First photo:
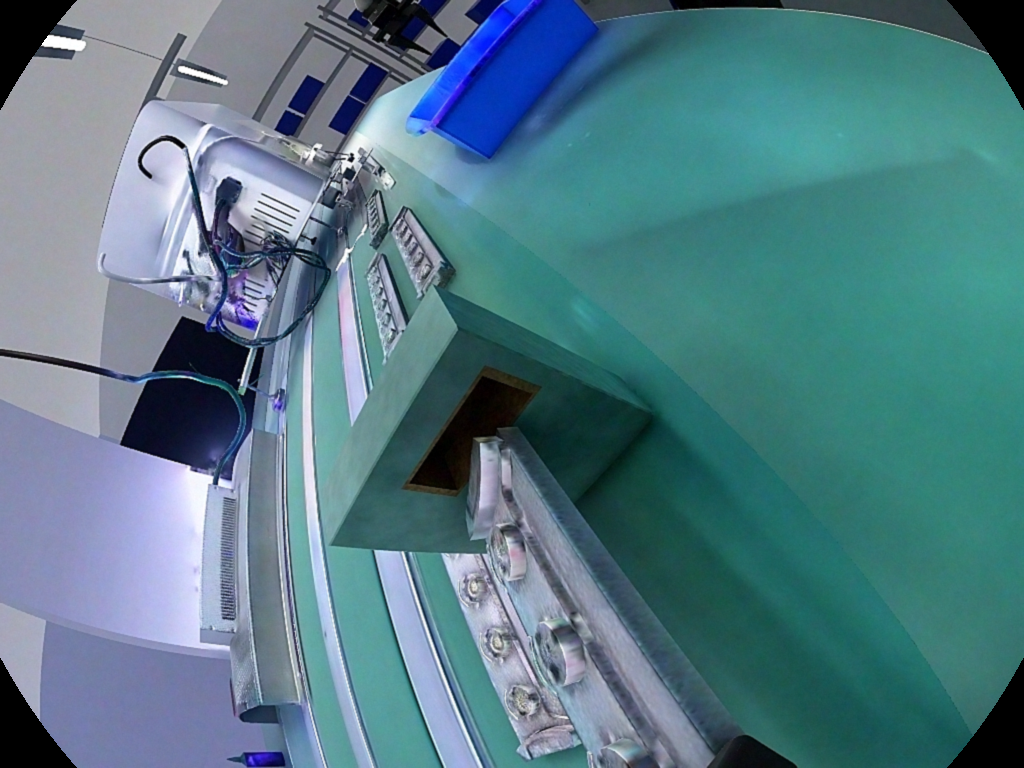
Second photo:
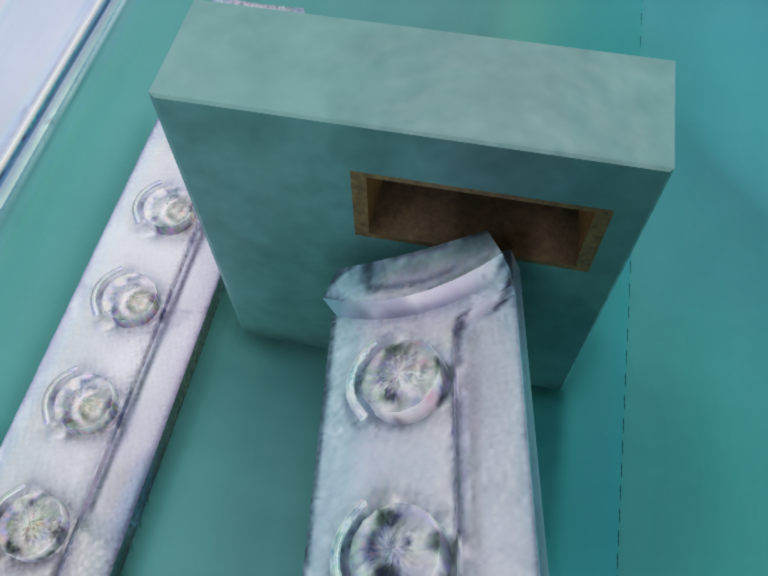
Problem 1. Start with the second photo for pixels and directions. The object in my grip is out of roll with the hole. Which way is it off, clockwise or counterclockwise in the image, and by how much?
Counterclockwise, by 24°.
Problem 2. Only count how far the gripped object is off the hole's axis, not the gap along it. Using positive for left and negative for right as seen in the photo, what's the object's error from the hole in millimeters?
+8.7 mm
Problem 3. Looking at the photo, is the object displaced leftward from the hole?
Yes
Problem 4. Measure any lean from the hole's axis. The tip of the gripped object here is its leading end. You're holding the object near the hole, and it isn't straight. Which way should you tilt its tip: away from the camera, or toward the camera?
toward
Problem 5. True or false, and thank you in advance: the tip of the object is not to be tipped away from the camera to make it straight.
True
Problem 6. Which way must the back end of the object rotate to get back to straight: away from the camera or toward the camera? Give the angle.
Away from the camera, 10°
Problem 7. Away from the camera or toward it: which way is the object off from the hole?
away
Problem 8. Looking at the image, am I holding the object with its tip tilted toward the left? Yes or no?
Yes
